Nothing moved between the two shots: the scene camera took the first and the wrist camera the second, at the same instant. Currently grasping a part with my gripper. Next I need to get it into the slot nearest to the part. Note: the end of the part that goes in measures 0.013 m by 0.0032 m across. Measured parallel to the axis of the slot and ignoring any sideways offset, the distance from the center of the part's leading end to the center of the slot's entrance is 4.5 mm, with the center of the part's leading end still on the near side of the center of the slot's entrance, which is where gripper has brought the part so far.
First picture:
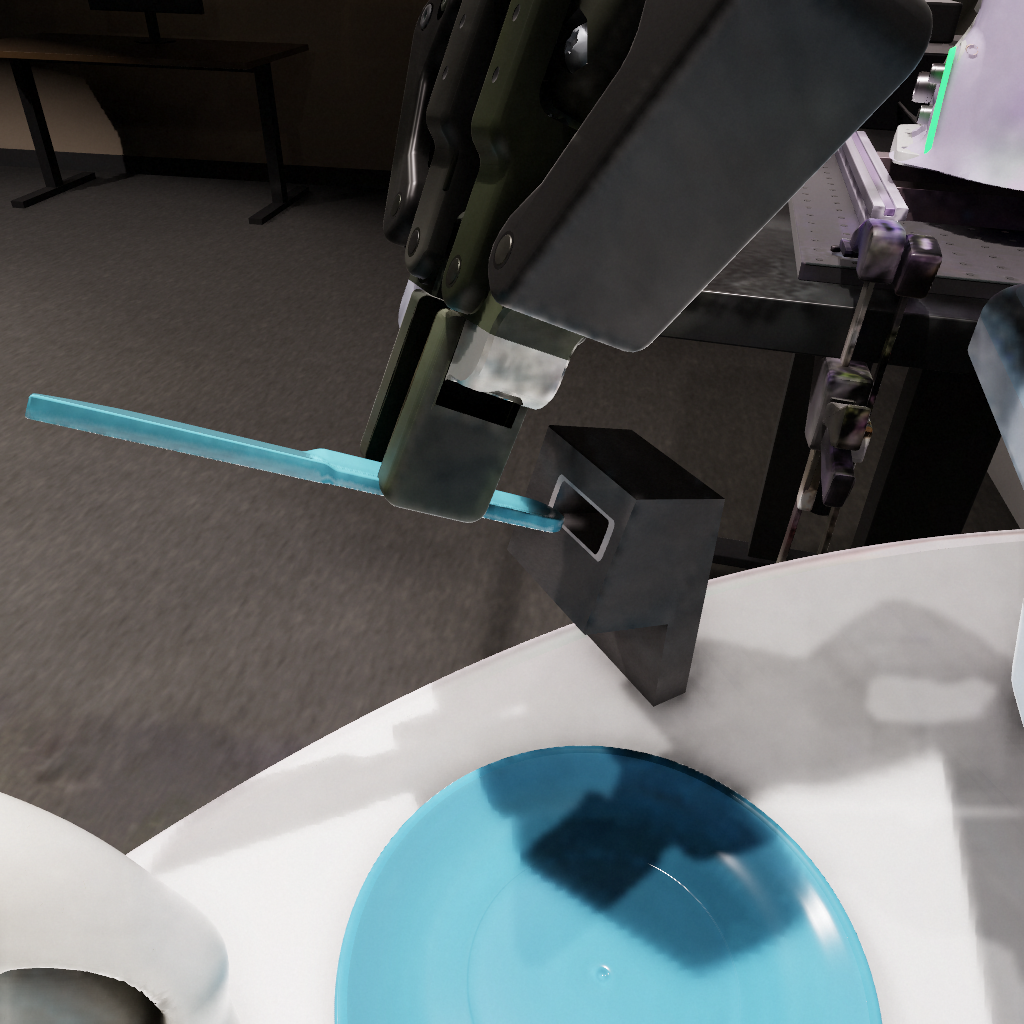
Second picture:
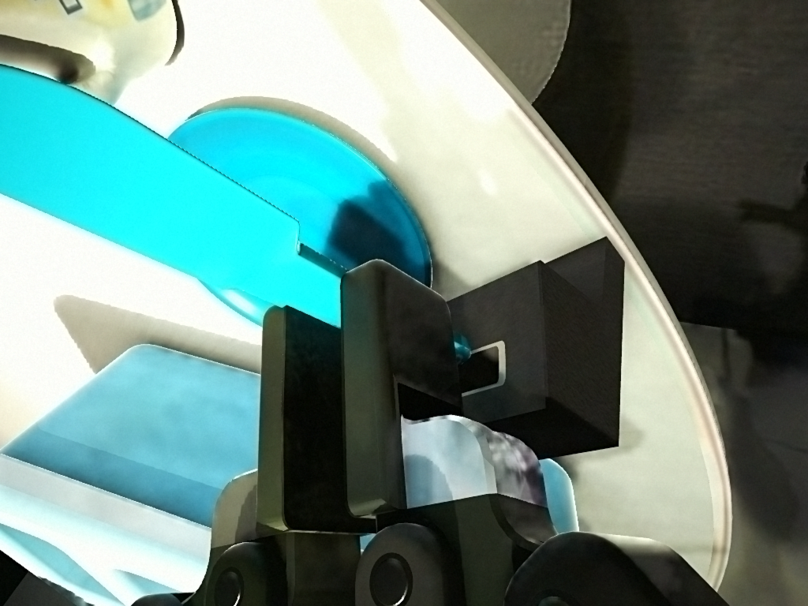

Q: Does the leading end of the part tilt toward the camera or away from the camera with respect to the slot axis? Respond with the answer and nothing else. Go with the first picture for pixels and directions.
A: Toward

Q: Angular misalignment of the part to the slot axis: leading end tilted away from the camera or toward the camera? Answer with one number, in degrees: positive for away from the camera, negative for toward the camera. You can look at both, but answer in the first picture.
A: -4

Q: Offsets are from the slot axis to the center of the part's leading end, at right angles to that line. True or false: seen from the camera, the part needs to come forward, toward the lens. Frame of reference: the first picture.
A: True

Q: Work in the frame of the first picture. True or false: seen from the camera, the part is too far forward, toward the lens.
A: False

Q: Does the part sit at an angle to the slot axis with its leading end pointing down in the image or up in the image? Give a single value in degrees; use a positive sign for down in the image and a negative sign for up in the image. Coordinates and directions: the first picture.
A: 12

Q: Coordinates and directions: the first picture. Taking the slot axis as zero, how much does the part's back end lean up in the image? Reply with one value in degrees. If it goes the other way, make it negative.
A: 12

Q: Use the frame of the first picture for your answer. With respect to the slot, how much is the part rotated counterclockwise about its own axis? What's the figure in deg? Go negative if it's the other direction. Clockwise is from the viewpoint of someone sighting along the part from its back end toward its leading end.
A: 7

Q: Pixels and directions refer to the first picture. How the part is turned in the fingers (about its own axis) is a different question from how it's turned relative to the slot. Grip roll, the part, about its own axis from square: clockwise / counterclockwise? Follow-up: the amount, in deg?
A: Counterclockwise, 2 deg
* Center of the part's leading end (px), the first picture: (559, 519)
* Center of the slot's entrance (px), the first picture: (579, 516)
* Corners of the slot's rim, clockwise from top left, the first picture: (562, 479), (610, 521), (596, 556), (550, 512)
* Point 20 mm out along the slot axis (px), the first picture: (506, 518)
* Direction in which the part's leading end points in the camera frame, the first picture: [0.85, 0.19, 0.50]
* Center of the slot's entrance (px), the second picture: (465, 373)
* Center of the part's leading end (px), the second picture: (456, 360)
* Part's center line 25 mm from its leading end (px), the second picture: (386, 325)
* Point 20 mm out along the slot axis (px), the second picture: (401, 341)
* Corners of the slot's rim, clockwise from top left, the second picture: (436, 366), (498, 344), (499, 382), (434, 401)
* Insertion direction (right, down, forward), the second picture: [0.72, 0.41, 0.56]
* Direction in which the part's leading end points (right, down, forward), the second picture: [0.59, 0.34, 0.73]
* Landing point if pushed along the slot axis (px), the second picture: (469, 367)
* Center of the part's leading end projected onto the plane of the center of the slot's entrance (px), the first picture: (574, 519)

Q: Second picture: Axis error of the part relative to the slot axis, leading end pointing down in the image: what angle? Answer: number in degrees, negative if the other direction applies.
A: -1
